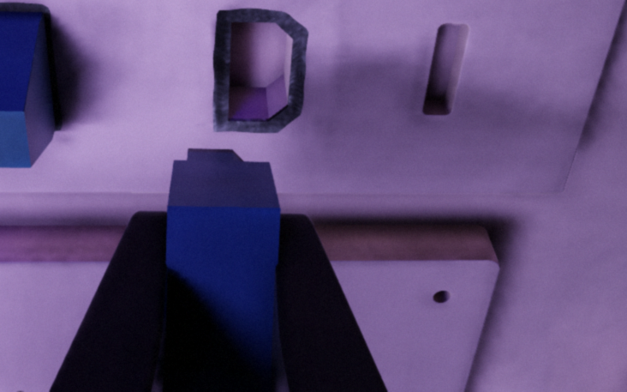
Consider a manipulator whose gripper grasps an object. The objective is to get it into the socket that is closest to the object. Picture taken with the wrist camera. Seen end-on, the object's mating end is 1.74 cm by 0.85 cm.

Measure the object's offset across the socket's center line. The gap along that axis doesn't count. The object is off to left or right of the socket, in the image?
Left
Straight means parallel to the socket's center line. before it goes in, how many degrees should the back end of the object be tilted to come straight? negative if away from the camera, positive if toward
-23°
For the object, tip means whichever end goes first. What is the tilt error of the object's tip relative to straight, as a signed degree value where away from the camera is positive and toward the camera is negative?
+23°
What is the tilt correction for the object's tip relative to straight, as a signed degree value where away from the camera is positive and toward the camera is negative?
-23°
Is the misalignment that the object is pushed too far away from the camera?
Yes
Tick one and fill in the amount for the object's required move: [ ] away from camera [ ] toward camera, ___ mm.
Toward camera, 5.4 mm
